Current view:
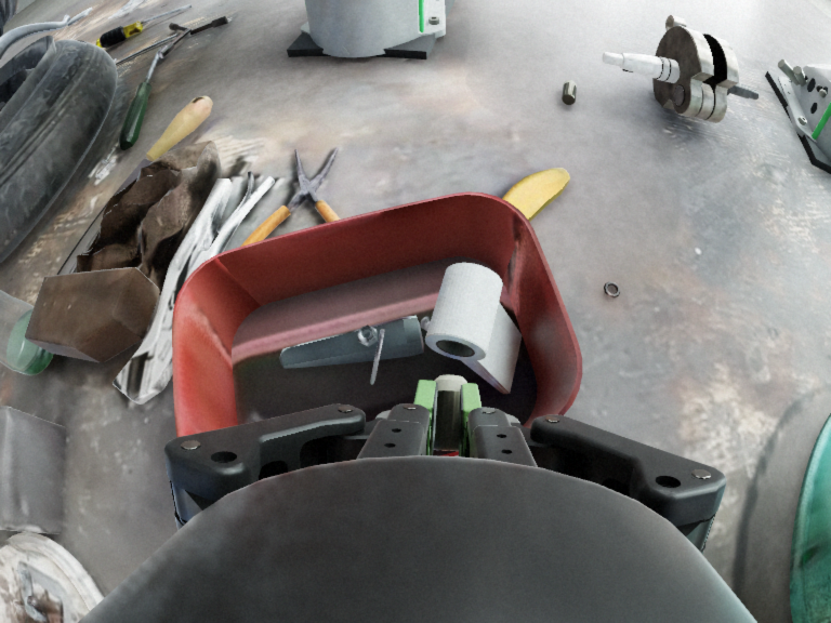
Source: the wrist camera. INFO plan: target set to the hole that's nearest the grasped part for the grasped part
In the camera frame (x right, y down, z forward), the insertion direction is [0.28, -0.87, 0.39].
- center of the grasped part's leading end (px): x=451, y=377
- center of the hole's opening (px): x=455, y=348
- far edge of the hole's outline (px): x=453, y=354
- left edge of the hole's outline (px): x=438, y=344
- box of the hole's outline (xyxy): [438, 341, 472, 355]
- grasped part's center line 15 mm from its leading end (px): x=449, y=413
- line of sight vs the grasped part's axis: 79.3°
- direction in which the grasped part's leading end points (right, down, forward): [0.07, -0.94, 0.33]
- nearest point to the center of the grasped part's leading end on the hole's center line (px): x=447, y=377
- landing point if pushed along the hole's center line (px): x=459, y=348
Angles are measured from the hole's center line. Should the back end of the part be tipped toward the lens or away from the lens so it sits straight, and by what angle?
Toward the lens, 5.0°
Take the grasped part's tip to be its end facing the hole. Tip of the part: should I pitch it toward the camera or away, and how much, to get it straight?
Away, 5.0°
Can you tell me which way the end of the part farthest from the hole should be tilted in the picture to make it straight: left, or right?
Left
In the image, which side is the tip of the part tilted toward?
Left
